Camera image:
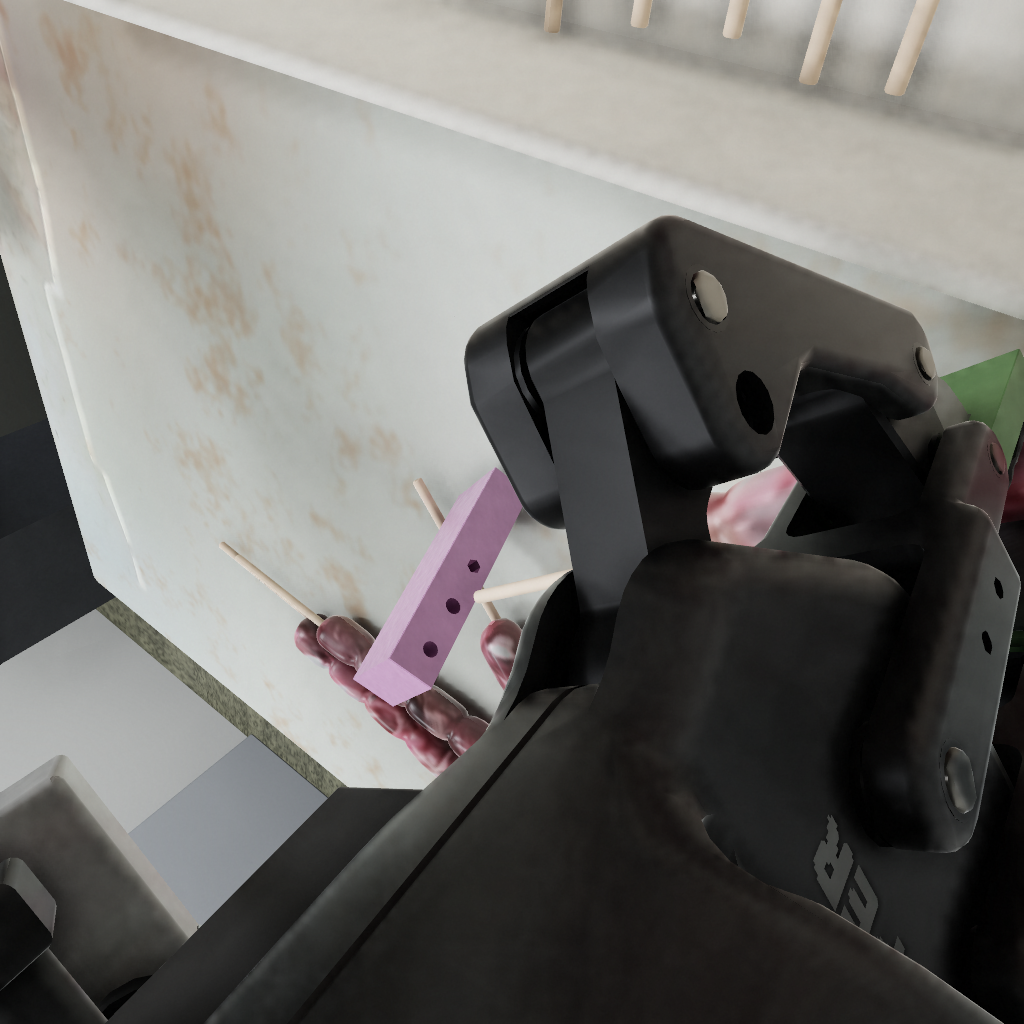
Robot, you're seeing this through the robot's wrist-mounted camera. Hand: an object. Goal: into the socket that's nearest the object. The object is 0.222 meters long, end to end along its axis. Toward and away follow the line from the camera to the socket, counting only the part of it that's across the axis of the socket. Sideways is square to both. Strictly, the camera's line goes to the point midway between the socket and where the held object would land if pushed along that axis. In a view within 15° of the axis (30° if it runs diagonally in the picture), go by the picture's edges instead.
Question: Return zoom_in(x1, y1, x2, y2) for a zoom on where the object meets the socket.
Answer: zoom_in(420, 550, 520, 650)
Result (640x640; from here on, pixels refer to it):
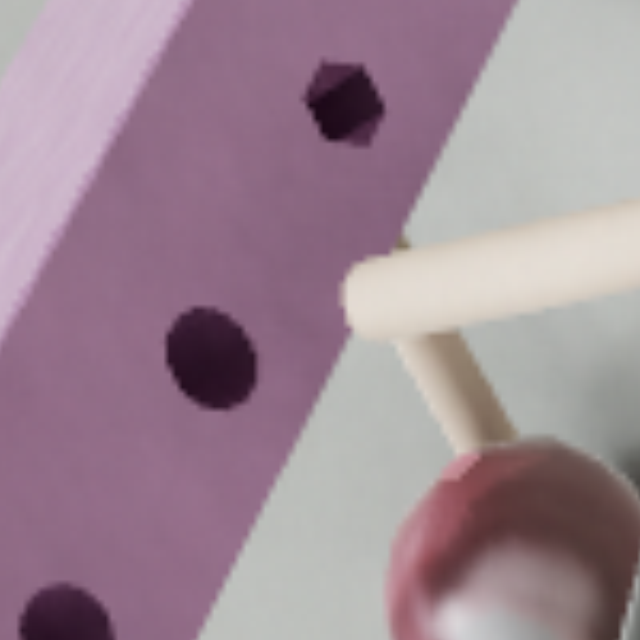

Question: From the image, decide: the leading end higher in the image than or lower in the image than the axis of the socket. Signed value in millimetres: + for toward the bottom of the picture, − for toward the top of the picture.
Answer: 1.6

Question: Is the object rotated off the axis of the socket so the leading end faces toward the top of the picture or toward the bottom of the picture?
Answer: up

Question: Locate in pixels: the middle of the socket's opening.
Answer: [211, 358]

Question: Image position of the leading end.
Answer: [368, 303]

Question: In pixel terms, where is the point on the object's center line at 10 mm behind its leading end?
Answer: [495, 270]

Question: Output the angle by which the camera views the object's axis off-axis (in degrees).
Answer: 39

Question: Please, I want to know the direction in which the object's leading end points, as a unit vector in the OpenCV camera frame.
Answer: [-0.65, 0.23, 0.73]

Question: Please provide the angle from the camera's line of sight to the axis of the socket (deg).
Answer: 35

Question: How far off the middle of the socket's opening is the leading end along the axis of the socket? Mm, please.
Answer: 15.1 mm

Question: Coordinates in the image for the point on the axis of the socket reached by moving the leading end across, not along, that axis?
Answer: [360, 270]

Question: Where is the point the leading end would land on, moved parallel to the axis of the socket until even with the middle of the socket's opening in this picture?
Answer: [220, 390]

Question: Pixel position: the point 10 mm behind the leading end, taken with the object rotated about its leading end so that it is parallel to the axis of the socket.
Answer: [475, 240]

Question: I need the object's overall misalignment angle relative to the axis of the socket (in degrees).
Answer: 10
